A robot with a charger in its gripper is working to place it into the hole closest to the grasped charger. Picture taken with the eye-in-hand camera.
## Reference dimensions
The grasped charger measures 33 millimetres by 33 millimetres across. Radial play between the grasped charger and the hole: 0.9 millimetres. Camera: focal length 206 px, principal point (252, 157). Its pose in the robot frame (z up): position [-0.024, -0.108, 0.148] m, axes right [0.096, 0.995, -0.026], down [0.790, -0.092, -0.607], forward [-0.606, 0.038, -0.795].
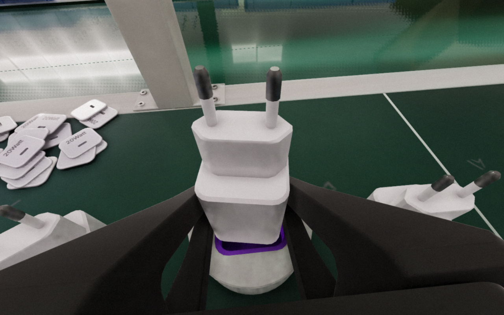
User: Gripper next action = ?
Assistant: Roll the charger 10 deg counterclockwise, as seen from its upper end. Then push it straight in.

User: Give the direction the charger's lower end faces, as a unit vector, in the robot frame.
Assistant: [0.03, -0.01, -1.00]

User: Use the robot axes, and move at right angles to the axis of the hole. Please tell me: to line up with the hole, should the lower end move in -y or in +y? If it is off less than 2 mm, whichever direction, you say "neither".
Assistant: neither

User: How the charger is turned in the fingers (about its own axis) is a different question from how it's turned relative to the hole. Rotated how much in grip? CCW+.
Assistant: -9°

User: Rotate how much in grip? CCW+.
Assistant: +9°

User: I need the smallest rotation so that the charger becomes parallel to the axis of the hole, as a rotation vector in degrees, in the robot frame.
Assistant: [0, 2, 0]

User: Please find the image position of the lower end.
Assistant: (248, 211)

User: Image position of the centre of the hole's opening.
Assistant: (249, 216)

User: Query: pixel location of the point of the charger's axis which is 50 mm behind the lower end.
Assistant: (243, 151)

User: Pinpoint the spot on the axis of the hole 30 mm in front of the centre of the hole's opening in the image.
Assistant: (247, 190)

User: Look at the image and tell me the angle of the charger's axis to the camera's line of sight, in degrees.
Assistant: 24 deg

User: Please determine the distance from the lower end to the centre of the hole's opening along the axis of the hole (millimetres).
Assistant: 6.8 mm

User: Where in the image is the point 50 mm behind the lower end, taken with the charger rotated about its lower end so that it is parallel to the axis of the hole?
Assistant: (243, 154)

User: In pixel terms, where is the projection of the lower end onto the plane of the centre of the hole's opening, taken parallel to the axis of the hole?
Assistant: (249, 216)
